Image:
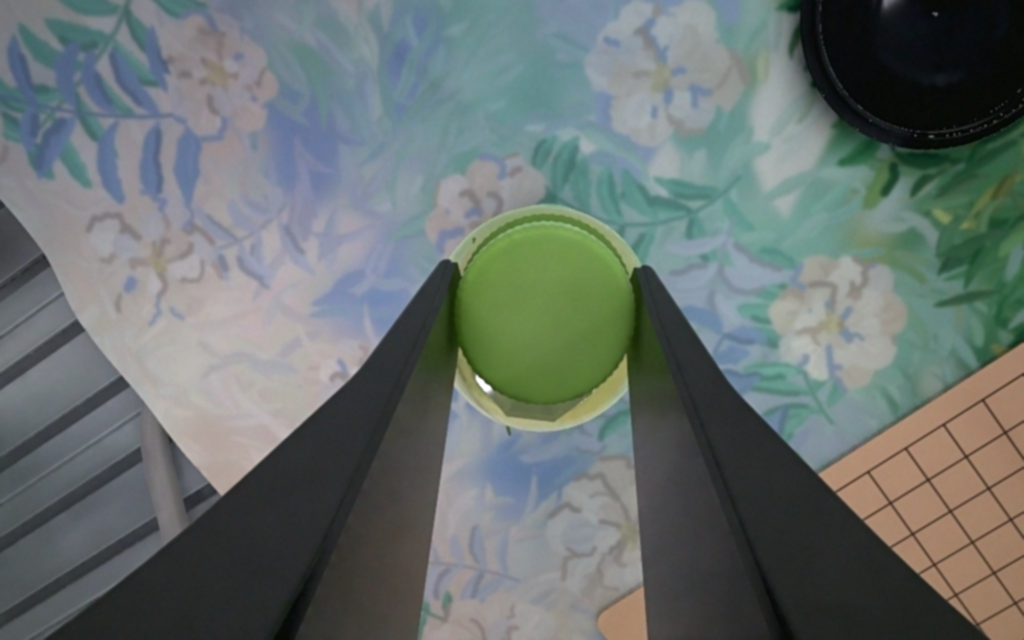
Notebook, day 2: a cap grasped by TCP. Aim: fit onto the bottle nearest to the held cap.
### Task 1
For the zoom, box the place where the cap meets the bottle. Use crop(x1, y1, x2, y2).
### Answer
crop(290, 50, 800, 560)
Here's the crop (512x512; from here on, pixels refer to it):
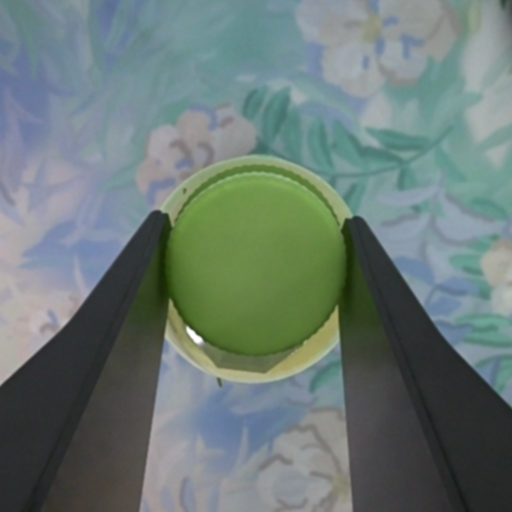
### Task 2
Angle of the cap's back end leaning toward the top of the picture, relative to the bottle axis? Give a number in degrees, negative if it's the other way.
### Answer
-1
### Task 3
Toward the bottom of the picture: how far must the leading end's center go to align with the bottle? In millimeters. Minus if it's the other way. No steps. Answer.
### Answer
14.9
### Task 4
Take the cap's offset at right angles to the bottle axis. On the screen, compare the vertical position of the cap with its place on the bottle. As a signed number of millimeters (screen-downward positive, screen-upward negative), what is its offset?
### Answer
-14.9 mm
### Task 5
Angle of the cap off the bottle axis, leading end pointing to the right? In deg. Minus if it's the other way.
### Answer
-1
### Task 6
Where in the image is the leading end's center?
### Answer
(255, 252)
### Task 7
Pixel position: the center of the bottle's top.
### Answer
(247, 314)
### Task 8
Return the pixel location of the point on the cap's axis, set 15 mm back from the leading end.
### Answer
(255, 266)
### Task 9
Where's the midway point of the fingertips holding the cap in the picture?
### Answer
(249, 224)
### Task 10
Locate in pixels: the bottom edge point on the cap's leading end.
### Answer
(254, 337)
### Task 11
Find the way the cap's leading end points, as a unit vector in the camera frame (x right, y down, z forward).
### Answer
[0.05, -0.18, 0.98]
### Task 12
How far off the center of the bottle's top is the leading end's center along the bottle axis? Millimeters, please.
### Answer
Unclear from nearly end-on: probably 7 to 22 mm. A side view would help.
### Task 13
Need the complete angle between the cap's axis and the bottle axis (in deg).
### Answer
1°
